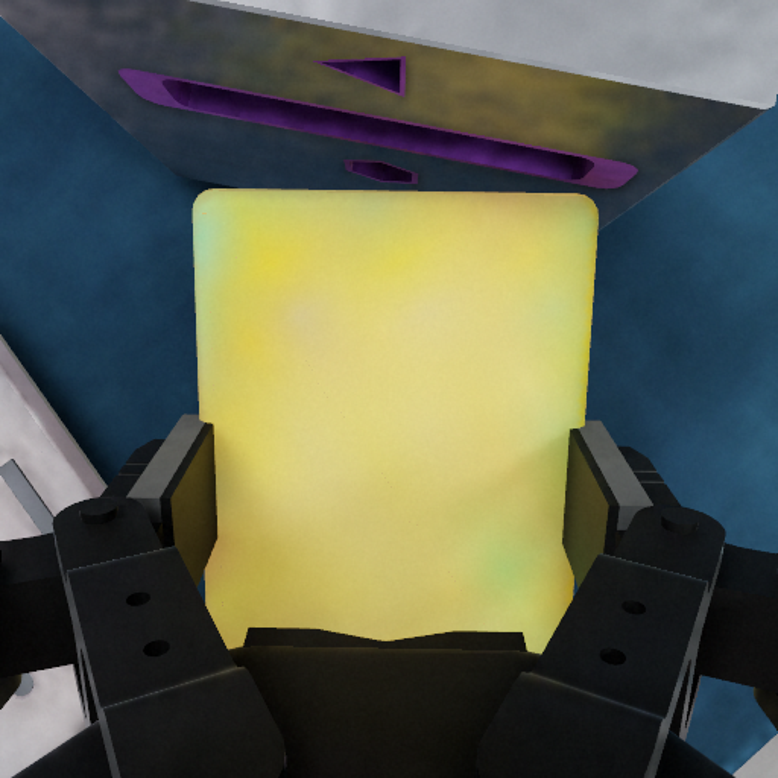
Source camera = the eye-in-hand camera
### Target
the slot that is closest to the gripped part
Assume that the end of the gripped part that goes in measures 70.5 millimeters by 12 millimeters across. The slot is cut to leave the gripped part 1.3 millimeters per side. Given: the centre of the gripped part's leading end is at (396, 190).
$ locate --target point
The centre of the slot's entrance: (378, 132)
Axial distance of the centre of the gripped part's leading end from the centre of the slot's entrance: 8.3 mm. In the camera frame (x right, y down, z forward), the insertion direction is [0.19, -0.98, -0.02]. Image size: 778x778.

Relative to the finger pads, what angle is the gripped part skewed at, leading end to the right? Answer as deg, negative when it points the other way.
0
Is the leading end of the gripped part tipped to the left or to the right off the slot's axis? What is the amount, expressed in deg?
Left, 10°
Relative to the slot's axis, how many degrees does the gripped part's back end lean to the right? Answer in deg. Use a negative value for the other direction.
10
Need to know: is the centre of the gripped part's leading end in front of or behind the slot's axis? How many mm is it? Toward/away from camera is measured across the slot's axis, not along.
Behind, 3.5 mm
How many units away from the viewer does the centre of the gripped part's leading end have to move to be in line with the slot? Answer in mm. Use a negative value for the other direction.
-3.5
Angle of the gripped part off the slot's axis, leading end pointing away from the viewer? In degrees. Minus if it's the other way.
-12
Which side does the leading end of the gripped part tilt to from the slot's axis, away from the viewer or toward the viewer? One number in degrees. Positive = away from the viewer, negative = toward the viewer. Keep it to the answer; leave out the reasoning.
-12
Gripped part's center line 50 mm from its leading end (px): (390, 461)
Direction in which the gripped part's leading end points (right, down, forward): [0.02, -0.97, -0.23]
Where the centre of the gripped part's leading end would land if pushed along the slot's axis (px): (405, 143)
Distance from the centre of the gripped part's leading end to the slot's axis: 6.1 mm
